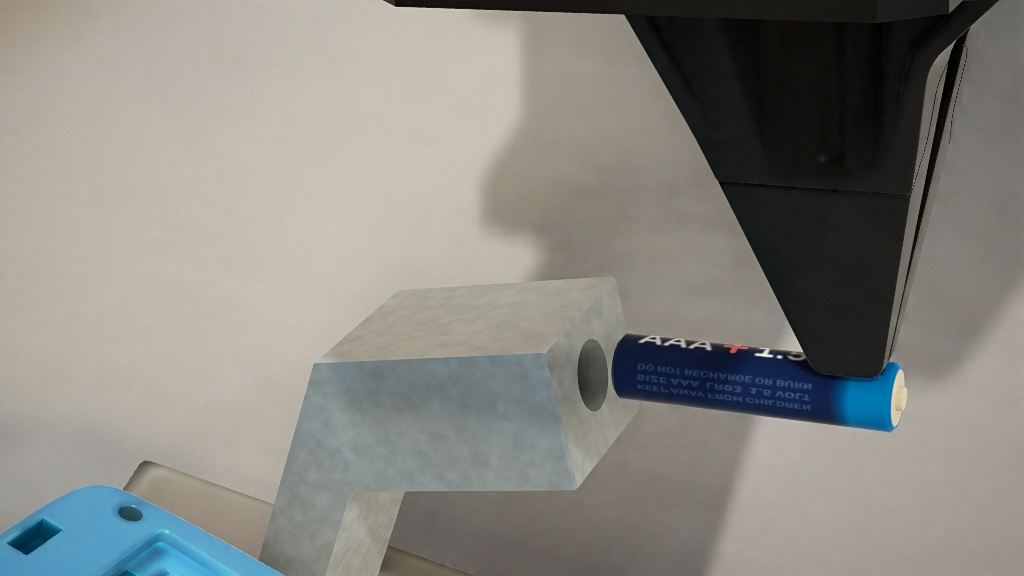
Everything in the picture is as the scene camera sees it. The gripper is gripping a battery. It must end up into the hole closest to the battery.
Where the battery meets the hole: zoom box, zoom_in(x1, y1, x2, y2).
zoom_in(500, 190, 880, 570)
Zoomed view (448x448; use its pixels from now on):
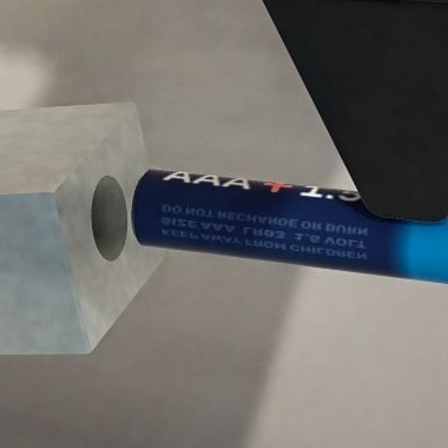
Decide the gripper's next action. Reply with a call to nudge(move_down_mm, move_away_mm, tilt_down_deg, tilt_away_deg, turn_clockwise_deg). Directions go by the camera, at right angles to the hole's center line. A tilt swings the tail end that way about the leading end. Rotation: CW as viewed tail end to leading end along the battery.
nudge(1.4, 0.7, -8, -4, 0)
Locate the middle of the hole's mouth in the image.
[109, 218]
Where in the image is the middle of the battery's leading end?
[143, 206]
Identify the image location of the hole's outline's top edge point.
[107, 175]
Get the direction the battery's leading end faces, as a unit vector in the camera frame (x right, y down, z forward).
[-0.91, -0.09, 0.41]
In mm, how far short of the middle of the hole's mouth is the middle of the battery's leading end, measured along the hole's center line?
5.6 mm
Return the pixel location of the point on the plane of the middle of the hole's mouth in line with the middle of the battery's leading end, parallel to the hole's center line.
[107, 208]
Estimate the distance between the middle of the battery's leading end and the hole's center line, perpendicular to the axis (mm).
1.6 mm
